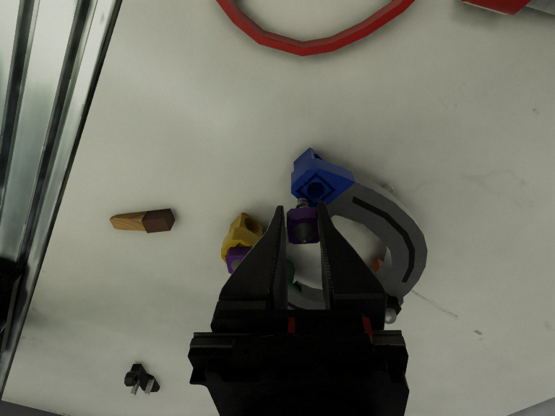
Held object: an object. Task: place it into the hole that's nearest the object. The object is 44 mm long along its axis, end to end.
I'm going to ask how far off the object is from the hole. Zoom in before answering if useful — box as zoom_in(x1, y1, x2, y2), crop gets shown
zoom_in(250, 160, 350, 260)
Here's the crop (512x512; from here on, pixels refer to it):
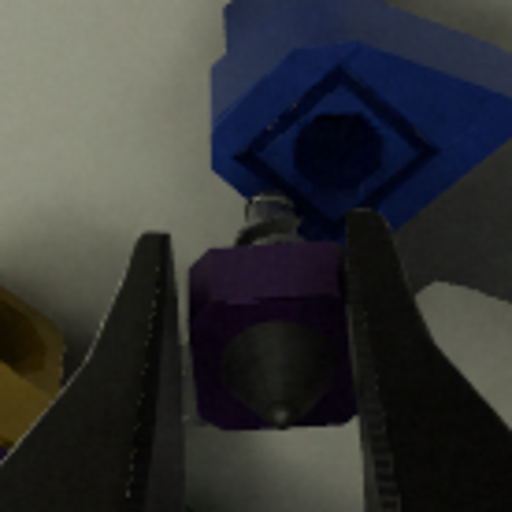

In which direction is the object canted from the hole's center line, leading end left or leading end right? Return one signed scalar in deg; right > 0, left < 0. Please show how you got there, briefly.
Leading end at (269,202)
30 mm back along its center line: (278,344)
If it were straight, that would be at (281,336)
The difference has a component of 4.8 px left
At about 8.19 px/mm, that's 4.8 / 8.19 = 0.6 mm
Its tail end leans asin(0.6 / 30) = 1° that way, so its leading end points right
=> 1

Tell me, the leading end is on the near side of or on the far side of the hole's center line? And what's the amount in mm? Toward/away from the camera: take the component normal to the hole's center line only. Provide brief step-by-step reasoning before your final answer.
Leading end at (269,202), hole at (338,155)
Gap along the axis ≈ 1.7 mm
Pushed straight in, it lands at (268,195)
Its miss has a component of 30.9 px to the far side
Scale that way ≈ 6.15 px/mm
Offset = 30.9 / 6.15 = 5.0 mm
=> 5.0 mm to the far side

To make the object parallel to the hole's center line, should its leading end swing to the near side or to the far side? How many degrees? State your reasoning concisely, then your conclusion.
Leading end at (269,202)
30 mm back along its center line: (278,344)
If it were straight, that would be at (281,336)
The difference has a component of 7.4 px to the far side
At about 6.44 px/mm, that's 7.4 / 6.44 = 1.1 mm
Its tail end leans asin(1.1 / 30) = 2° that way, so its leading end points to the near side
=> 2 degrees to the far side
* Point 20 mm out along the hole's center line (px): (352,238)
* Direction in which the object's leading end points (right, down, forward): [0.03, -0.60, 0.80]
